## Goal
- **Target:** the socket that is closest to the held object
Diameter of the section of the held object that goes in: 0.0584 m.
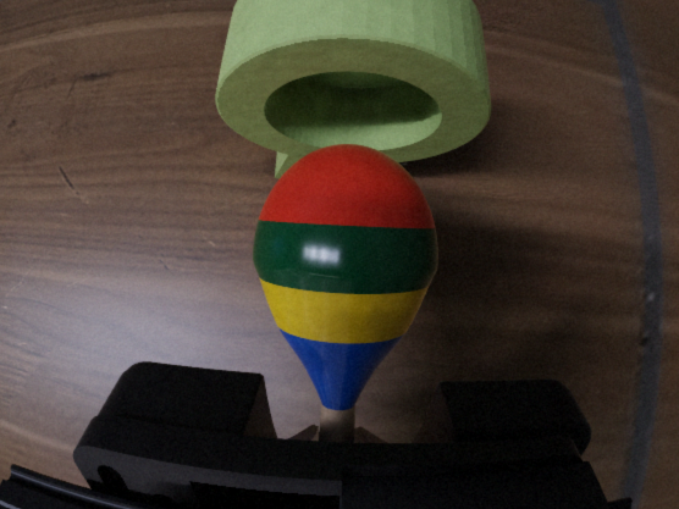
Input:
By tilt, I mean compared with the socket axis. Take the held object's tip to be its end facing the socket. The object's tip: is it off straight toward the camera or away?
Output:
Toward, by 13.4°.
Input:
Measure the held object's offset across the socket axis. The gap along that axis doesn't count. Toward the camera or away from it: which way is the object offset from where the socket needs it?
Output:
Toward
